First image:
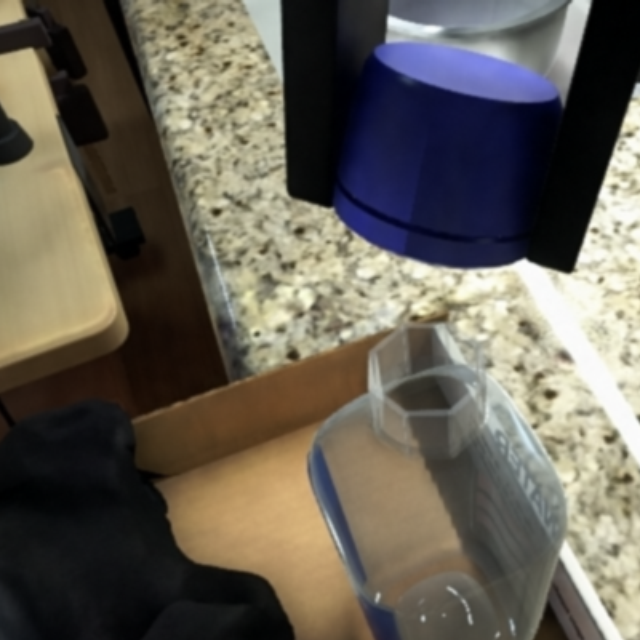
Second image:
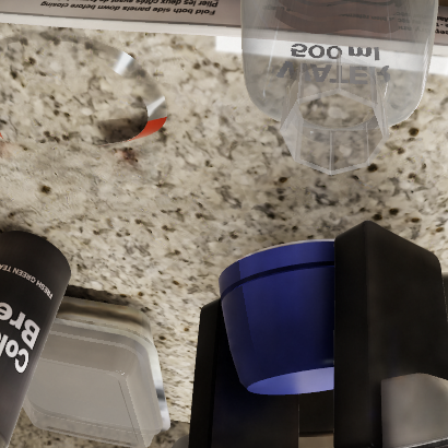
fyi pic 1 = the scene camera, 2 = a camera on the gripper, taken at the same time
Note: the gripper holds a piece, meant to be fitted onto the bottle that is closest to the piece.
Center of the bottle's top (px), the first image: (426, 367)
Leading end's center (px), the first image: (436, 224)
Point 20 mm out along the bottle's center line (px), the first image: (422, 299)
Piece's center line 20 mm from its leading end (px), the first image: (465, 82)
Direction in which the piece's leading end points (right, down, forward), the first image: [-0.19, 0.74, 0.65]
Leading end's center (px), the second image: (301, 270)
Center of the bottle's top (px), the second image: (334, 134)
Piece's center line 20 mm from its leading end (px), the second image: (316, 373)
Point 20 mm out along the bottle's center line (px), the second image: (333, 191)
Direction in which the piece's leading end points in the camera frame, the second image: [-0.13, -0.81, 0.58]
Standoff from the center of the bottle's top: 42 mm
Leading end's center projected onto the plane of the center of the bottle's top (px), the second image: (311, 135)
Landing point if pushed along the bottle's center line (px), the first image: (442, 385)

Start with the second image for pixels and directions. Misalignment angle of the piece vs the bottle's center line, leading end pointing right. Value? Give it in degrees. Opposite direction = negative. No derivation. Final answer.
-11

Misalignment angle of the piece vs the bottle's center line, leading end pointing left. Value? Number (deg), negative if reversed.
+11

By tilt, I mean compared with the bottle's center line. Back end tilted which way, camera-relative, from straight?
Away from the camera.

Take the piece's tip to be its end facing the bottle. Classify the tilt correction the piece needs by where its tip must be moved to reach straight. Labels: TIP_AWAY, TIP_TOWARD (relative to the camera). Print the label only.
TIP_AWAY

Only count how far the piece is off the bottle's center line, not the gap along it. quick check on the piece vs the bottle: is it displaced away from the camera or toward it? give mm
away from the camera, 1 mm

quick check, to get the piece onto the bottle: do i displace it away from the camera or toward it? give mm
toward the camera, 1 mm
